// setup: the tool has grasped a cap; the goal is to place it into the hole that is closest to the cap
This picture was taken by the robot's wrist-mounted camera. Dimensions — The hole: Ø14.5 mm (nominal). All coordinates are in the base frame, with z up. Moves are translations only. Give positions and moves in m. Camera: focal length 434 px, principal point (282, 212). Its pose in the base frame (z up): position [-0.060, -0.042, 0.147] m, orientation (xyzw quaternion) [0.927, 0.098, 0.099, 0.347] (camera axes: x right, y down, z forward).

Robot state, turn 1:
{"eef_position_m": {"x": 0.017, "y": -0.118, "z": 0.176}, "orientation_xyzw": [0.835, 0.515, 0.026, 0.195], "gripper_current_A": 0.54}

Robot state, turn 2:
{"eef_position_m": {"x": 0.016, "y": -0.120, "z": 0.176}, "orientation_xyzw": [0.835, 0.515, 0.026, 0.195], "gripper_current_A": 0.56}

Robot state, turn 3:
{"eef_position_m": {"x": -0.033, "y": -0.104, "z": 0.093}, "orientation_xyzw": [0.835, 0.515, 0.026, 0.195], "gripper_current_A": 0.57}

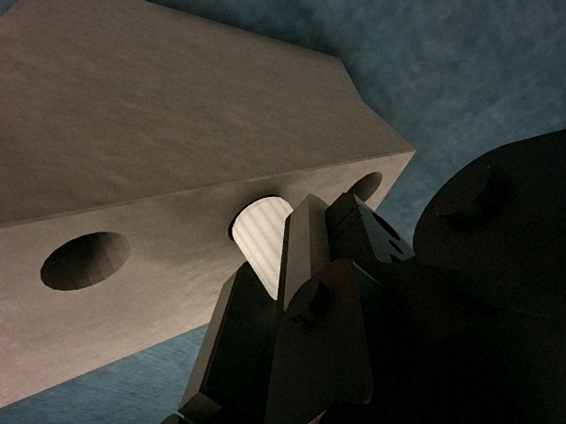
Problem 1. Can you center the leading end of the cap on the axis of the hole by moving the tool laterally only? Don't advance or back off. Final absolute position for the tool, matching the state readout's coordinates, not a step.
{"x": -0.033, "y": -0.106, "z": 0.093}
